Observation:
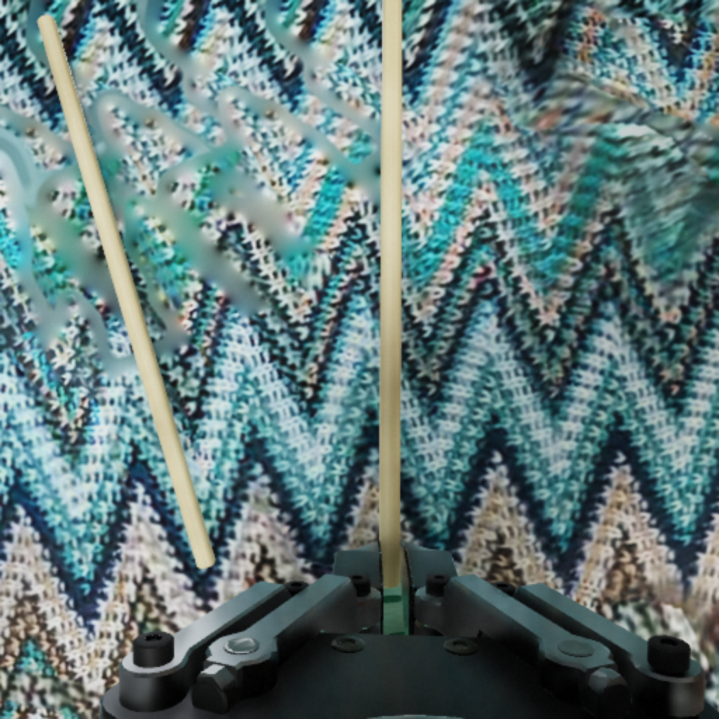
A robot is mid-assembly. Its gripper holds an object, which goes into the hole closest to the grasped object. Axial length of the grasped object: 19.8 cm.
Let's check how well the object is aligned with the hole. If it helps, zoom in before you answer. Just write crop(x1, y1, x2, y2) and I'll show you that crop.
crop(320, 450, 480, 610)
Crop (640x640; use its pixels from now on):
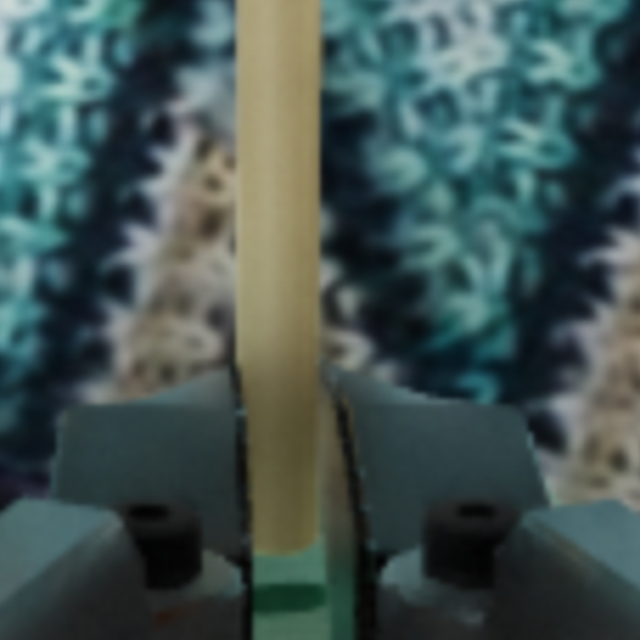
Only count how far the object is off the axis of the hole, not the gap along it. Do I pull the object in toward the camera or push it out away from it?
Push it out away from the camera, 3.2 mm.
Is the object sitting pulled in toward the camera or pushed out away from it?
Pulled in toward the camera, 3.2 mm.
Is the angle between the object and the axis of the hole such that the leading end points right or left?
left
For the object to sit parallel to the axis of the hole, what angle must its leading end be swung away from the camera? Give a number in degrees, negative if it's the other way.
+3.3
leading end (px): (276, 549)
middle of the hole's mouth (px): (282, 598)
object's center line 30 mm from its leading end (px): (278, 143)
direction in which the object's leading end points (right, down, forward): [-0.01, 1.00, -0.06]
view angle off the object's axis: 76.5°
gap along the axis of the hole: 4.7 mm
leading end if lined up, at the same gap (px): (277, 536)
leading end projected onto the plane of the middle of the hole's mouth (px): (281, 612)
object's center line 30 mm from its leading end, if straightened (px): (245, 147)
